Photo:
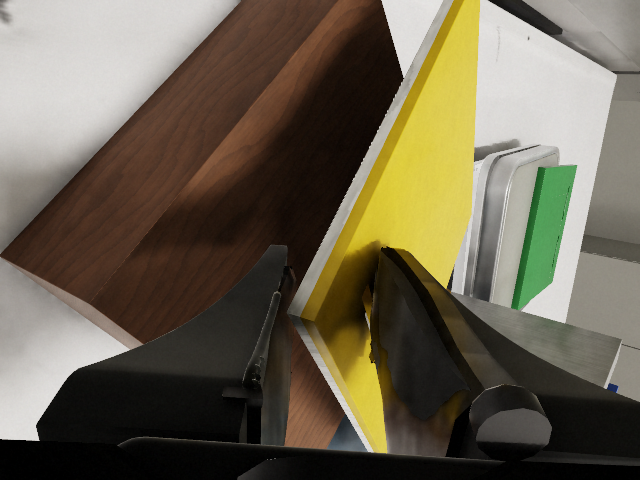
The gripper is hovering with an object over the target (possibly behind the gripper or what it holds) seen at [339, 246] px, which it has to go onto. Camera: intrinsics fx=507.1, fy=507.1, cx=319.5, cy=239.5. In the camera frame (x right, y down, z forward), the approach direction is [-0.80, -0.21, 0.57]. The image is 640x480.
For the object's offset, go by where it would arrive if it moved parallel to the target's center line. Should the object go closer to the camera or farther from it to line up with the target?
Closer
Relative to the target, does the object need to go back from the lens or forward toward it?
Forward toward the lens, 5.7 mm.
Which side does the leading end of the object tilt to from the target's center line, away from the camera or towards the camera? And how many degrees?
11° towards
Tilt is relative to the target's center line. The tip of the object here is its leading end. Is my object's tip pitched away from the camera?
No.
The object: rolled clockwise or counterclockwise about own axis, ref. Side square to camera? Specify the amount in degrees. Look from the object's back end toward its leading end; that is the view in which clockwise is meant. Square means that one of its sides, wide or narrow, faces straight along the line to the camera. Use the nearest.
32° clockwise
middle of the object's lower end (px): (410, 239)
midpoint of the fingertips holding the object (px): (336, 286)
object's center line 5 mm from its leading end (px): (425, 243)
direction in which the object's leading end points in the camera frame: [-0.89, -0.22, 0.40]
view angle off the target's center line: 58°
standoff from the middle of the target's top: 23.2 mm
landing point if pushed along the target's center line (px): (353, 226)
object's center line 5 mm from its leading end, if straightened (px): (424, 243)
